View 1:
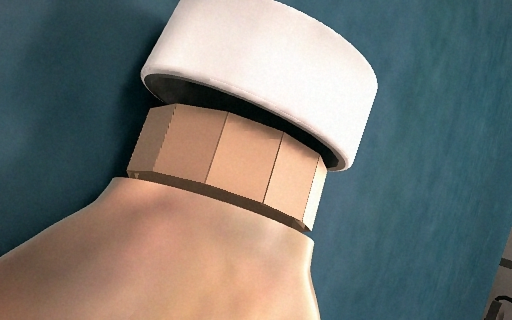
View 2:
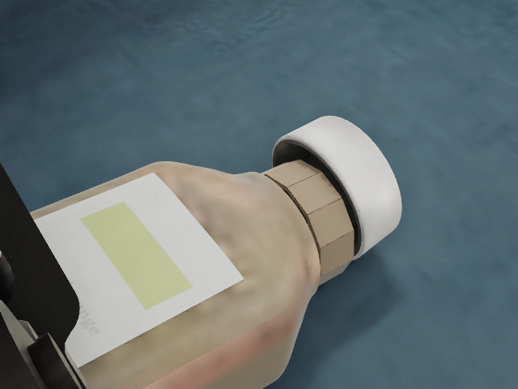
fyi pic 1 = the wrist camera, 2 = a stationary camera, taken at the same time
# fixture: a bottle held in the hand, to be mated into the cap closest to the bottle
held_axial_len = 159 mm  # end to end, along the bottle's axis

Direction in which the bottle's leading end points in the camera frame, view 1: [0.28, -0.93, 0.25]
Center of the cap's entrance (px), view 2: (314, 200)
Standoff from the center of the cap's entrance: 3.2 mm
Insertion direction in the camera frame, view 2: [0.80, -0.48, 0.37]
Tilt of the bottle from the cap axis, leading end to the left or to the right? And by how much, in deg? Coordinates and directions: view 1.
5.6° left
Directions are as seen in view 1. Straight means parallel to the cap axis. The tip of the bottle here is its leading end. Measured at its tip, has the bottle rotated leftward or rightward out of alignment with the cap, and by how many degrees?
Leftward, 5.6°
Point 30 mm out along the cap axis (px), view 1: (177, 280)
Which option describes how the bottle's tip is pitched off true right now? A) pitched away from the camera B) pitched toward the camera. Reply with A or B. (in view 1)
A
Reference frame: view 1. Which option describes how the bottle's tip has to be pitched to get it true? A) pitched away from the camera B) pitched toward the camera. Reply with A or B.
B
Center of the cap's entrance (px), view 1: (244, 127)
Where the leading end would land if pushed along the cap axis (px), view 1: (243, 131)
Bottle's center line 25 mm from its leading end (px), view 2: (241, 252)
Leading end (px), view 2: (312, 217)
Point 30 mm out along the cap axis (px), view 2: (230, 253)
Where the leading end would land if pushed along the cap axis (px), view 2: (320, 211)
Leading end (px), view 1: (236, 146)
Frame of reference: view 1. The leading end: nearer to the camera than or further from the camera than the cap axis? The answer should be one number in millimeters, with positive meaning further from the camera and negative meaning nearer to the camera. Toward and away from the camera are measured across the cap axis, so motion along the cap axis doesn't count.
3.8
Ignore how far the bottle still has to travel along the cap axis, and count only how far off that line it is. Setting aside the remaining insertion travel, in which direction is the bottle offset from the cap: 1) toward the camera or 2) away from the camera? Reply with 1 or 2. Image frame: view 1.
2
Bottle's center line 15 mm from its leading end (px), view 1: (213, 220)
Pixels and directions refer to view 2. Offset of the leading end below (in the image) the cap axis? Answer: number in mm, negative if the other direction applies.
3.8
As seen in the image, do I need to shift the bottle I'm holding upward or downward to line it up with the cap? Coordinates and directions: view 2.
upward
